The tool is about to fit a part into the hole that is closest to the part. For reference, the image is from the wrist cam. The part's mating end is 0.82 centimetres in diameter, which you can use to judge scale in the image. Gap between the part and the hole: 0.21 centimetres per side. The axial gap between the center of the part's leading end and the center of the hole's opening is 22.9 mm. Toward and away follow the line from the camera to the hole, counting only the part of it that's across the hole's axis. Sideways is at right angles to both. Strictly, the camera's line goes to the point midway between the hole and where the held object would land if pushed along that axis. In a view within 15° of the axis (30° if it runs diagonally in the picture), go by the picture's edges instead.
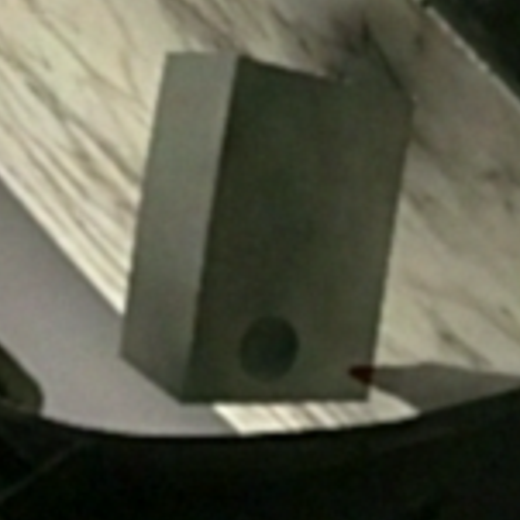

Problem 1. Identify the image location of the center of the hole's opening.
[269, 349]

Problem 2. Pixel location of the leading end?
[350, 371]

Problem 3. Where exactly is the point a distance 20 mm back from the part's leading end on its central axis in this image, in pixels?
[446, 391]

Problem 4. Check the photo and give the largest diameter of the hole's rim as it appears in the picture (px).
68 px

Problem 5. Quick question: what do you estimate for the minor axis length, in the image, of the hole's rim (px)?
57 px

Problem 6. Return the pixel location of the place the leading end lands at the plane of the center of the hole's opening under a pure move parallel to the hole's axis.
[275, 335]

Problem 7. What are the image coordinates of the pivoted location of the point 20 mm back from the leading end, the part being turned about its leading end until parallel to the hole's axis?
[432, 408]

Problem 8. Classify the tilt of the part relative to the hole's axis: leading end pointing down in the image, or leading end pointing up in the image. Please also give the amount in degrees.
Down, 8.9°

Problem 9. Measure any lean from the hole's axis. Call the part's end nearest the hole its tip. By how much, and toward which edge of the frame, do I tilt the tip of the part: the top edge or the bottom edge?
8.9° toward the top edge

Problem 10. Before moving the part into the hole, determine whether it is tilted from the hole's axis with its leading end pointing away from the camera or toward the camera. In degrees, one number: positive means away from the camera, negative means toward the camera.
-4.5

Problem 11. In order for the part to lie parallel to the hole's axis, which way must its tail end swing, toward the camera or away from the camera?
Toward

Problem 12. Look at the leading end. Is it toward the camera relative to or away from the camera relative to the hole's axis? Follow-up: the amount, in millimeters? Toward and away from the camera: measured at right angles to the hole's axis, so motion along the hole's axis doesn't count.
0.0 mm
